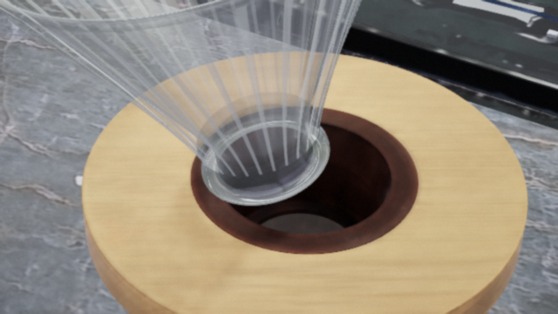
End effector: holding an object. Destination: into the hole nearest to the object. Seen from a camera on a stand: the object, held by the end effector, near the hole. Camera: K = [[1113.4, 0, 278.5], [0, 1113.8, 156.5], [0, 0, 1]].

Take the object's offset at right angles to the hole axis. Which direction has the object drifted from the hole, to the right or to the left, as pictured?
It has drifted to the left.

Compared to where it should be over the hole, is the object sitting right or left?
left

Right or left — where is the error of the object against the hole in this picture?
Left

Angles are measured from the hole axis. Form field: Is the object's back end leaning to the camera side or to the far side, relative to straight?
The back end leans 2.7° to the camera side.

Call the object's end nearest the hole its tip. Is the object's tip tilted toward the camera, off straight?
No.

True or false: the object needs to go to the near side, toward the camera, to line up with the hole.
False

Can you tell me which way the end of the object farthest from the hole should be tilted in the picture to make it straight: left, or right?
Right

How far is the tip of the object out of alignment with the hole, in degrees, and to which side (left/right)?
13.1 degrees, right
